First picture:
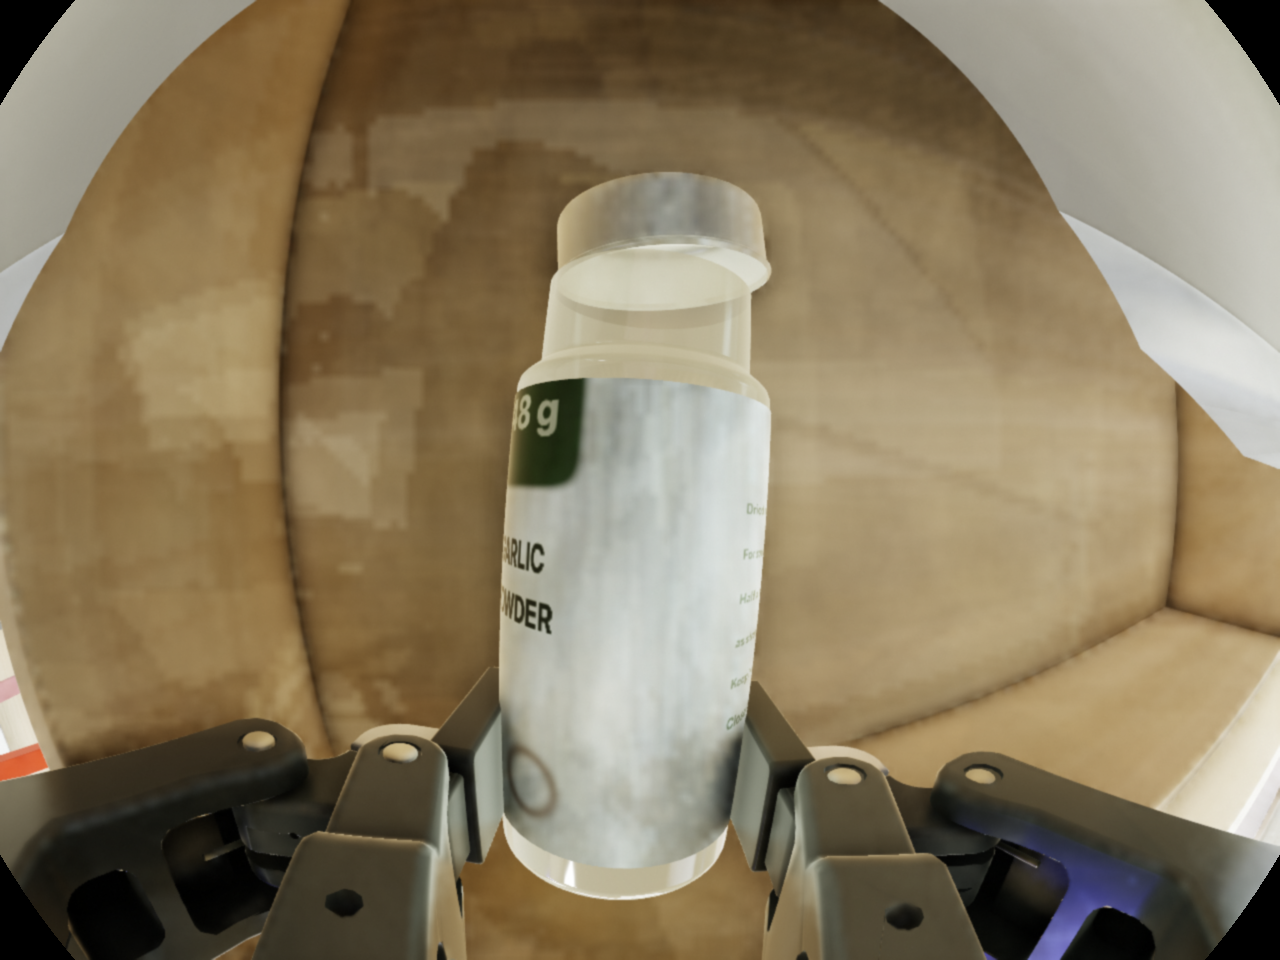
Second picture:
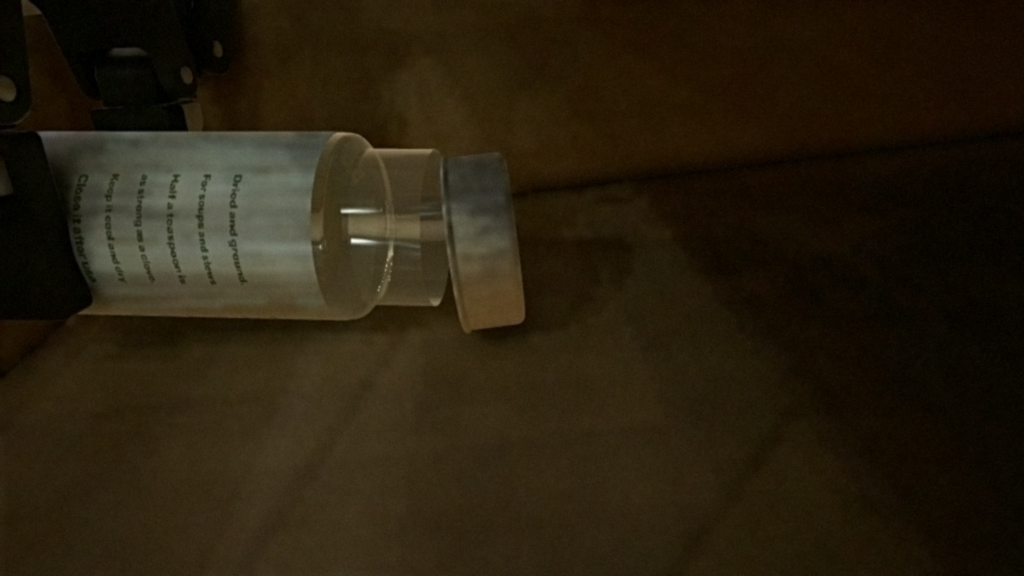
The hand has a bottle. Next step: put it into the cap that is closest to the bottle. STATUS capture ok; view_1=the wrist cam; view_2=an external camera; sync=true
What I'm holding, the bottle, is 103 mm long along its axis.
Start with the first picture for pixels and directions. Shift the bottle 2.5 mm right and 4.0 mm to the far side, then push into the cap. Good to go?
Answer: Not yet. Tilt the bottle's rear end 7 degrees right and 7 degrees to the far side, pivoting on its leading end. Then make that move, and slide it straight in.
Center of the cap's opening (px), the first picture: x=663, y=282
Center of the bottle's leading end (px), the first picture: x=650, y=295
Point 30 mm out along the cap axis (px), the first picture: x=673, y=440
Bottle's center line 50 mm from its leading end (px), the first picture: x=631, y=579
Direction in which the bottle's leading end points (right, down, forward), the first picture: [0.07, -1.00, 0.04]
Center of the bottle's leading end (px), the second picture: x=437, y=228
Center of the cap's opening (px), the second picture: x=455, y=245
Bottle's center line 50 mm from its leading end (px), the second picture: x=229, y=226
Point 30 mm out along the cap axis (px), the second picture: x=325, y=261
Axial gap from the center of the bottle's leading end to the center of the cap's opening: 3.8 mm
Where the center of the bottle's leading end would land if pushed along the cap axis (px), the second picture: x=453, y=226
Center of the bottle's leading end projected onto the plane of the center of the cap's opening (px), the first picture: x=649, y=276

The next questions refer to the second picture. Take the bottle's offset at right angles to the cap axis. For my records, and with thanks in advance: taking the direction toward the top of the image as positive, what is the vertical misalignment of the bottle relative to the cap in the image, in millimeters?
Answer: +4.4 mm

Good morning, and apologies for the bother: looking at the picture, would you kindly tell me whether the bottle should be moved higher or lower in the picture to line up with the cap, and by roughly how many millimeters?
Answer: Lower, by 4.4 mm
